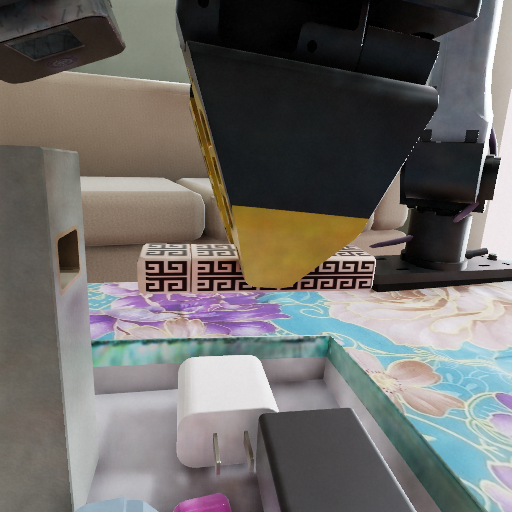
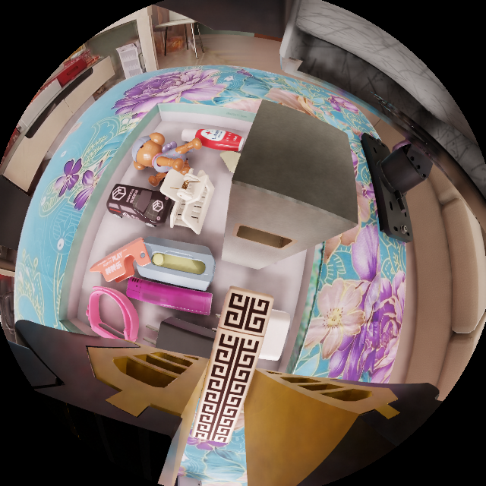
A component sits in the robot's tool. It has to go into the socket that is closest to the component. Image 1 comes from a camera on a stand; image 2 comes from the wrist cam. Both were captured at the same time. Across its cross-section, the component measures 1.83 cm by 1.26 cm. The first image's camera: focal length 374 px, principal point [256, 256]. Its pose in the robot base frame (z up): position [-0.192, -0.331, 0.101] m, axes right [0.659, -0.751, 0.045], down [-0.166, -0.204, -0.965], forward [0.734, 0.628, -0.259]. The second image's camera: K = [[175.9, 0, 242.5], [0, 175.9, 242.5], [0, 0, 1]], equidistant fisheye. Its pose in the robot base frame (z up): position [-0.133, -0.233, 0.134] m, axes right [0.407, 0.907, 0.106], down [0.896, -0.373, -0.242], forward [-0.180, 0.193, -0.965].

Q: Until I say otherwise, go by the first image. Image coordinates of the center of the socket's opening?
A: [69, 257]

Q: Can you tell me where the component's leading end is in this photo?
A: [140, 267]

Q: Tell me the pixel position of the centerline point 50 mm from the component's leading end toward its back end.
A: [285, 267]

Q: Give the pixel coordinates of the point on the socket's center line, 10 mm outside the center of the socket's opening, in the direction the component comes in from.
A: [103, 257]

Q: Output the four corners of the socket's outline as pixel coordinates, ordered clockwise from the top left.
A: [57, 240], [76, 228], [80, 271], [61, 291]

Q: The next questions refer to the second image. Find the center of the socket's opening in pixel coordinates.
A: [262, 238]

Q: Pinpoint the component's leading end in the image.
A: [251, 290]

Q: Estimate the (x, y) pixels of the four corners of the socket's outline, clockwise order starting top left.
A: [240, 224], [293, 240], [280, 248], [235, 236]

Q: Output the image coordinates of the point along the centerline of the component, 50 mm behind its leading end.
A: [223, 393]

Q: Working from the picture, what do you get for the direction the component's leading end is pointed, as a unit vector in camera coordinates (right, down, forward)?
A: [0.24, -0.94, 0.25]

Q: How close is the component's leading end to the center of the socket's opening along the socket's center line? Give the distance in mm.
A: 21 mm

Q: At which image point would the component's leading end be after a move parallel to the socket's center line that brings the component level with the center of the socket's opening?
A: [262, 240]

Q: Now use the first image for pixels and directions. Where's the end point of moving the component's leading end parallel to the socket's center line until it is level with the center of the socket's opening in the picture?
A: [71, 268]

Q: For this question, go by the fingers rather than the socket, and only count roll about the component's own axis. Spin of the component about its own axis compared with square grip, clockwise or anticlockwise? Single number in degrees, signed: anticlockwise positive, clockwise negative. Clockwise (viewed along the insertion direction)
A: 1

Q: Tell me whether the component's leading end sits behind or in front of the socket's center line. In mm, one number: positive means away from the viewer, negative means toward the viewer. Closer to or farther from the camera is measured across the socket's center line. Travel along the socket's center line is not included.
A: 2

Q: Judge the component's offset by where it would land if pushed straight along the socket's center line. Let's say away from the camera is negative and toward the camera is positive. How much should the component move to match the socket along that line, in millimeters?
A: +2 mm

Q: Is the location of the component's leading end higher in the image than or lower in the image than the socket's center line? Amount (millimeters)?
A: Lower, 3 mm

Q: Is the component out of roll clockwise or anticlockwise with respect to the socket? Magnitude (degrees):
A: Anticlockwise, 3°

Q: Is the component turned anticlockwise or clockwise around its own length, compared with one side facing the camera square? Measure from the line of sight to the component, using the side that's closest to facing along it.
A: Anticlockwise

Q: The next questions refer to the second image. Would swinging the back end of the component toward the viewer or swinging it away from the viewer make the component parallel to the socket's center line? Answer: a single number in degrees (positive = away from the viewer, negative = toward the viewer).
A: 0
